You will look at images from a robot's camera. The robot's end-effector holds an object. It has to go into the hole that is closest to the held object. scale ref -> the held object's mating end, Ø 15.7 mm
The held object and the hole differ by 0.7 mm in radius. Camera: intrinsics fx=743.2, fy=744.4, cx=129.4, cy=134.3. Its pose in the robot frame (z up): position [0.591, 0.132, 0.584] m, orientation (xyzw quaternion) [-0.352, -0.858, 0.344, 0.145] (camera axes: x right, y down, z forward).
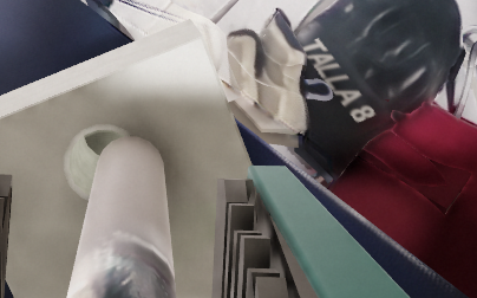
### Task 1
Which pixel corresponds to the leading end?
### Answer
[130, 168]
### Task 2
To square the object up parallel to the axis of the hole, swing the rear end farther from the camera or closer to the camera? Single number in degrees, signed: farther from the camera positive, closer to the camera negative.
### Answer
0
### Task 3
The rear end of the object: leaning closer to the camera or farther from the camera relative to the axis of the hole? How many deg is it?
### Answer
0°
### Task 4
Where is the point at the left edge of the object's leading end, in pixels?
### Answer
[97, 163]
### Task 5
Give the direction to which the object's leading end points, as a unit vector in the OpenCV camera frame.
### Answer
[0.02, -0.23, 0.97]
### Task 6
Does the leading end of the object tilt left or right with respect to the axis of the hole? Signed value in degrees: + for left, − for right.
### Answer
1
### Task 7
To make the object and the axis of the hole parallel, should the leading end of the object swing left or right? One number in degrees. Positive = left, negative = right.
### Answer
-1
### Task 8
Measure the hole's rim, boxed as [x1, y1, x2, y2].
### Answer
[69, 130, 139, 198]
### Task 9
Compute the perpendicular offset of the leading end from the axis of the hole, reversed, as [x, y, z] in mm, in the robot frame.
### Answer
[4.2, -4.7, 0.3]
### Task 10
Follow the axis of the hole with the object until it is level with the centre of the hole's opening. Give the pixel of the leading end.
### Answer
[130, 166]
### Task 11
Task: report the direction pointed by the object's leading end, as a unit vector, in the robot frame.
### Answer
[-0.61, -0.58, -0.54]
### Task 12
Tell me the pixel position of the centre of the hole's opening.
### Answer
[104, 164]
